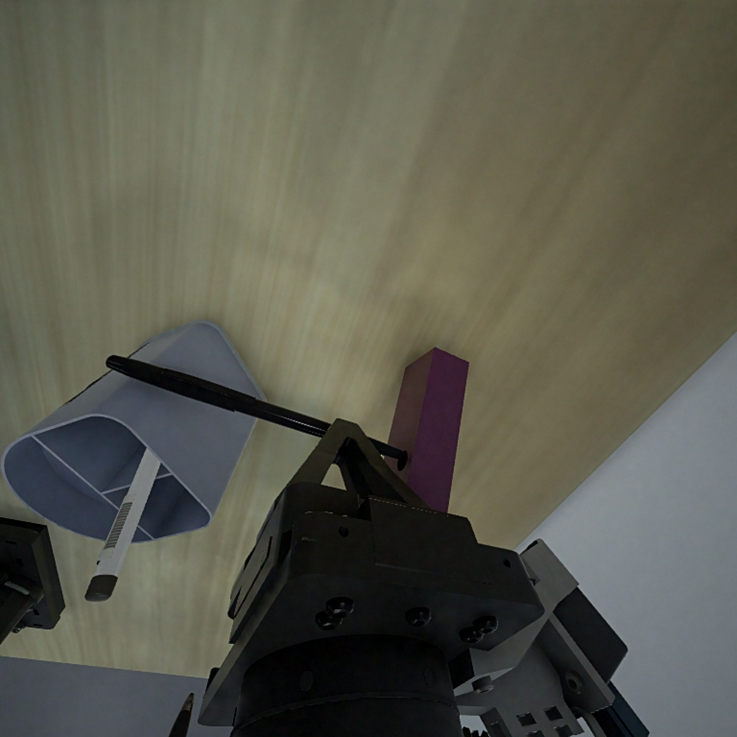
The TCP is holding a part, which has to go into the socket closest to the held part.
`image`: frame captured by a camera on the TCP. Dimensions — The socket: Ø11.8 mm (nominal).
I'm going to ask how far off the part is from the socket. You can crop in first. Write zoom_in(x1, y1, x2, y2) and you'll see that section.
zoom_in(340, 420, 440, 520)
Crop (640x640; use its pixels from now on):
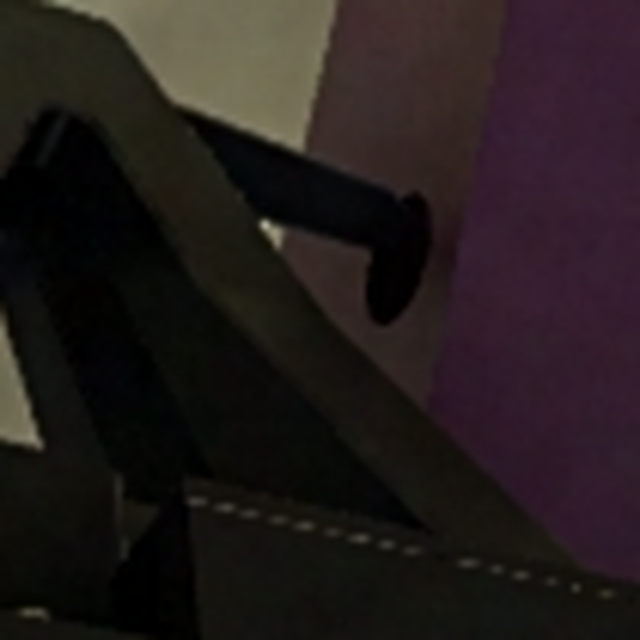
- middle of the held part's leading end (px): [398, 224]
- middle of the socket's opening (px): [397, 258]
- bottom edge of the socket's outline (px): [378, 325]
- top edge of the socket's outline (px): [417, 193]
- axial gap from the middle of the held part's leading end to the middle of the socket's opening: 2 mm
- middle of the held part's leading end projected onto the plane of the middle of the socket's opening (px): [414, 230]
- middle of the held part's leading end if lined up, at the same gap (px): [382, 253]
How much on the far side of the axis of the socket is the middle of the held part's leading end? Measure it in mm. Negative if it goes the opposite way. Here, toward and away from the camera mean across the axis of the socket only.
-2
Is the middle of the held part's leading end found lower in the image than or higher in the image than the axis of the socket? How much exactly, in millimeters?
higher, 3 mm
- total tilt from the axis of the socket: 1 degree
